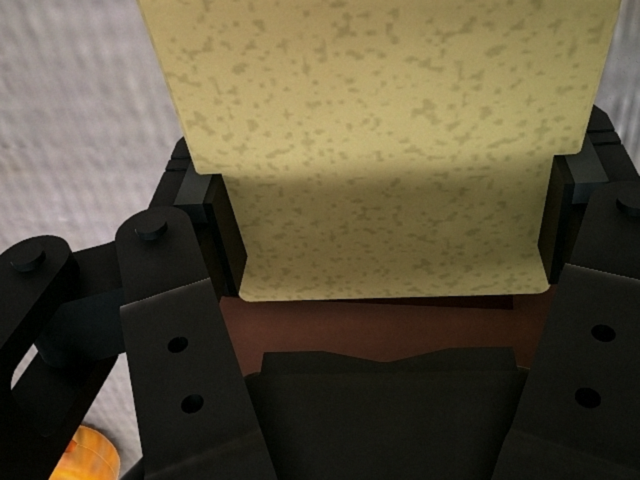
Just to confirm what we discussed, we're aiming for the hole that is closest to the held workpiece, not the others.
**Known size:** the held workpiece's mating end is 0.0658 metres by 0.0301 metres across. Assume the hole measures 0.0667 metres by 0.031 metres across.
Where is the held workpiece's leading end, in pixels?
(388, 247)
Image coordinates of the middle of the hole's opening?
(372, 256)
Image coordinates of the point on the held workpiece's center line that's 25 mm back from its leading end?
(383, 164)
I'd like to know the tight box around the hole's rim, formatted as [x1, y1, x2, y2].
[219, 213, 522, 310]
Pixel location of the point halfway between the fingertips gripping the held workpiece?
(384, 136)
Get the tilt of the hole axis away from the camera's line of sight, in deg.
48
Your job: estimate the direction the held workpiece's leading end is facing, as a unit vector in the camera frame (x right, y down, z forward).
[0.12, 0.67, 0.73]
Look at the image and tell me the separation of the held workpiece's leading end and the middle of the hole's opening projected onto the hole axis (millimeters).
4.8
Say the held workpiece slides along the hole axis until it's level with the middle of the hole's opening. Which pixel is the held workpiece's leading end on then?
(389, 263)
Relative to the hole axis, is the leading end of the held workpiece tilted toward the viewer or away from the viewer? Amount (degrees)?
7° away
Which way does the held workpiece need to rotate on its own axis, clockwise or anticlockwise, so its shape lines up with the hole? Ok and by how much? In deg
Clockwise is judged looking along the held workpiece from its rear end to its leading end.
6° clockwise
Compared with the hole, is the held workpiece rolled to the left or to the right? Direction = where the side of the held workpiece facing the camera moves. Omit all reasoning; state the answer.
Right
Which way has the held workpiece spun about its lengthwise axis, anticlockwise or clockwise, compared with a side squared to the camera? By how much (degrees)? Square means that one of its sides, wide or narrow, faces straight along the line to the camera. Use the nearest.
2° clockwise
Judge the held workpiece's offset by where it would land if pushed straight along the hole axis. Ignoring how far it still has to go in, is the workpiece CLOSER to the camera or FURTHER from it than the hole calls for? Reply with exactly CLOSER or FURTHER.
CLOSER
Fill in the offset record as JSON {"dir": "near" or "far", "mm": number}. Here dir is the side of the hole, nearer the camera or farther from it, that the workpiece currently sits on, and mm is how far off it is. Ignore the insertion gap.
{"dir": "near", "mm": 3.1}
